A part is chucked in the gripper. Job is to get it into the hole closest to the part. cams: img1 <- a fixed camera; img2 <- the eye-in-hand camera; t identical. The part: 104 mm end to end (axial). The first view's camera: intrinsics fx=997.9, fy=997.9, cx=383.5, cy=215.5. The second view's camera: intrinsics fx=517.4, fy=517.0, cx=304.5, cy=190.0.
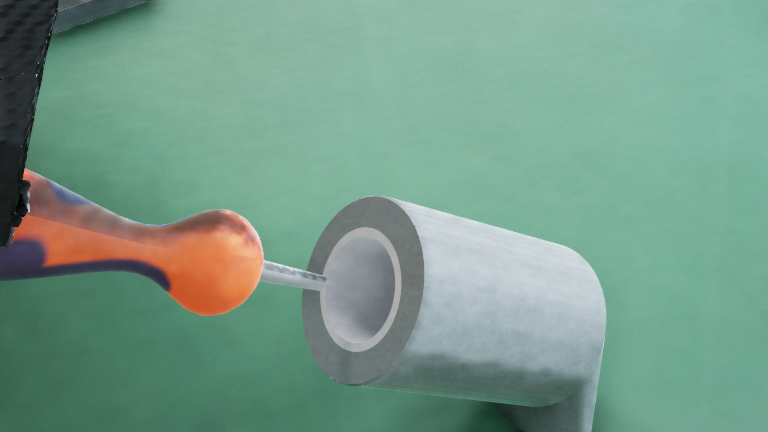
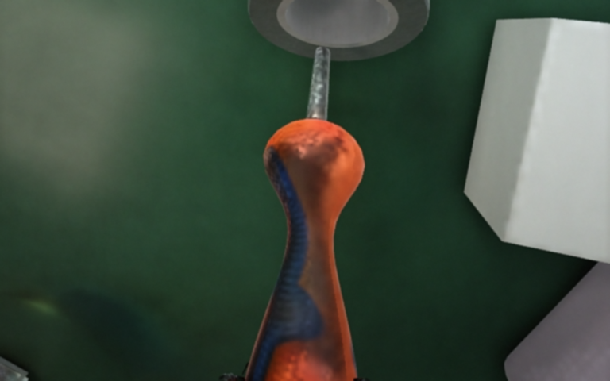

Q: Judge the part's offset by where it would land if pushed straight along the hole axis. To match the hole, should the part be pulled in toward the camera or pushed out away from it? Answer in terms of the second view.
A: Pulled in

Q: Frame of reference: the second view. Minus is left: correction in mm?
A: 2.7 mm
